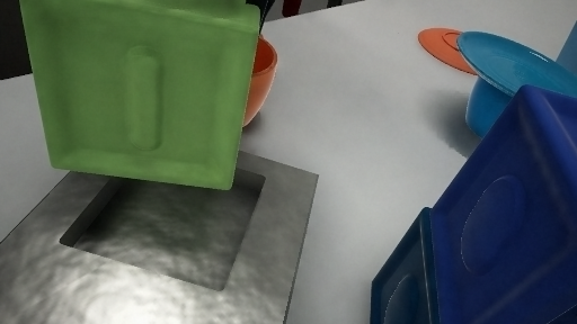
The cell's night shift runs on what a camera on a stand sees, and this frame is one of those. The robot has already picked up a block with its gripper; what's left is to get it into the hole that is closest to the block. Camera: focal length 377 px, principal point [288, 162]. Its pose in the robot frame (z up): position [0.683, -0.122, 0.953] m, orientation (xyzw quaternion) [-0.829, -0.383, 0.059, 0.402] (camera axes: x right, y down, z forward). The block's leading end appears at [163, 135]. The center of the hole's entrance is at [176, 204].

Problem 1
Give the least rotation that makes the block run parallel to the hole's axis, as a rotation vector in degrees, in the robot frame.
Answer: [5, 5, 0]
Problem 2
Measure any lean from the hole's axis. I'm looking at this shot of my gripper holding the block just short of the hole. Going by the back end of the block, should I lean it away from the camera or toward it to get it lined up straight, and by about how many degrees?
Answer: Toward the camera, 7°
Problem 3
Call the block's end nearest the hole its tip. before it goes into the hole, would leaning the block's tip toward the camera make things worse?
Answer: yes
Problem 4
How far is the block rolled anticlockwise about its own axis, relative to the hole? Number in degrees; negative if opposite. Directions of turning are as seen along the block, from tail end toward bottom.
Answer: 13
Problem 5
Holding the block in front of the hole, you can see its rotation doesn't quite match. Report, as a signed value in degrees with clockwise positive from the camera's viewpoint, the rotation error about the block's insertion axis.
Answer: -13 degrees
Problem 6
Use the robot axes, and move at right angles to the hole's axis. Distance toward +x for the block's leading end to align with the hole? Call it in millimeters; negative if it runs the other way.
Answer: 17.3
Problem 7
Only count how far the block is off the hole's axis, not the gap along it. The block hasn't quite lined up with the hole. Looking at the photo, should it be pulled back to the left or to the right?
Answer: It should be pulled back to the right.
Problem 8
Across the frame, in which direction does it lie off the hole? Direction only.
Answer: left
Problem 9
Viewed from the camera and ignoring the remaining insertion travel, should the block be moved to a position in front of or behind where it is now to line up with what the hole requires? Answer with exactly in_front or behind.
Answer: in_front
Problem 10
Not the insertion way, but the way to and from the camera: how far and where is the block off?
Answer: 17.4 mm too far from the camera
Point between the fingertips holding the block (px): [165, 67]
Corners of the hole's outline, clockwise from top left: [143, 138], [266, 176], [222, 294], [56, 242]
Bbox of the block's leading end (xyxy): [49, 89, 240, 194]
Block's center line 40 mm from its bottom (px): [166, 26]
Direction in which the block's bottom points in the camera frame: [-0.21, 0.79, 0.57]
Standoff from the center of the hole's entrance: 19.1 mm
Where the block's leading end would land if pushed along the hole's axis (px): [163, 171]
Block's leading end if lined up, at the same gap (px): [177, 169]
